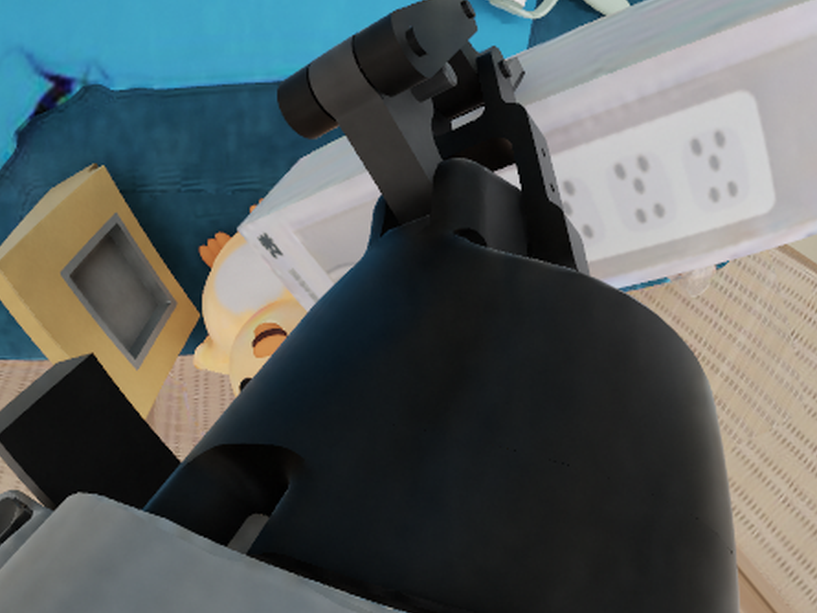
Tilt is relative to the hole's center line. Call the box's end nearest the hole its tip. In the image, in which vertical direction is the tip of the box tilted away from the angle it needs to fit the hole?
Down

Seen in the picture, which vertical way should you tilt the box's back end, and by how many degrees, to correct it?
Down, 3°

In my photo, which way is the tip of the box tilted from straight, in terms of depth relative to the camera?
Away from the camera

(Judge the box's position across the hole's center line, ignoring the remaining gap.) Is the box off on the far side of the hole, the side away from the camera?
No

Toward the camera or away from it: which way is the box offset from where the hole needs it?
Toward
